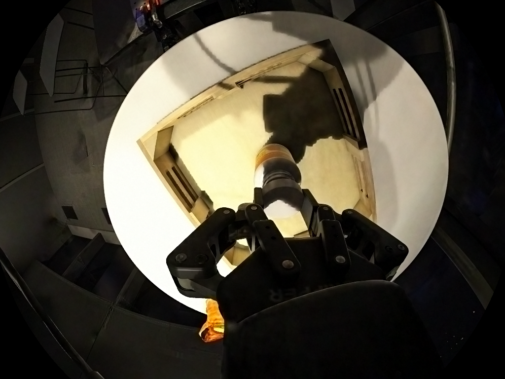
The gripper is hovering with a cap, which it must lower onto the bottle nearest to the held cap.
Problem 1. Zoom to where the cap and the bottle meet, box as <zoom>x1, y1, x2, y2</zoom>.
<zoom>240, 150, 340, 250</zoom>
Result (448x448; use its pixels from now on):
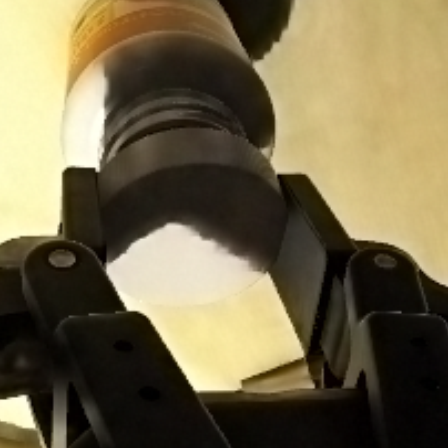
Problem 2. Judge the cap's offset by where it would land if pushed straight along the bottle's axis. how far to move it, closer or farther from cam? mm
farther, 5.3 mm
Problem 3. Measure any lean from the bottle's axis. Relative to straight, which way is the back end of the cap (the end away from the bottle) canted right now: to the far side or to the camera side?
Far side
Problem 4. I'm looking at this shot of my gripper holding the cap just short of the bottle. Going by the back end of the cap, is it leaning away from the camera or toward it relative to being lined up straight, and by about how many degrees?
Away from the camera, 11°
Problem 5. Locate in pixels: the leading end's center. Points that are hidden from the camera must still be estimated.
x=184, y=205
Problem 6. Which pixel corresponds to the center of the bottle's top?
x=179, y=187
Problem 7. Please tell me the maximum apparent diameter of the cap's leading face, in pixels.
193
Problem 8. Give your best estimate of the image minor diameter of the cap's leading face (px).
144
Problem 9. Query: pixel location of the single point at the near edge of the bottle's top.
x=165, y=119
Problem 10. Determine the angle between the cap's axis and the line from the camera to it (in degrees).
42
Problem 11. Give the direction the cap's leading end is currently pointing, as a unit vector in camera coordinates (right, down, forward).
[0.00, -0.63, 0.78]
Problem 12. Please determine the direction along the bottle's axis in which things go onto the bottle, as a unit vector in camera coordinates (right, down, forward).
[0.04, -0.47, 0.88]
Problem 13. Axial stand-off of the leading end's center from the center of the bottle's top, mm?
17.3 mm
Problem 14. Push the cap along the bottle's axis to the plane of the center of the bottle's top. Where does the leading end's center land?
x=176, y=167
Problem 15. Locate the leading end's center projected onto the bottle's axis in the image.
x=186, y=226
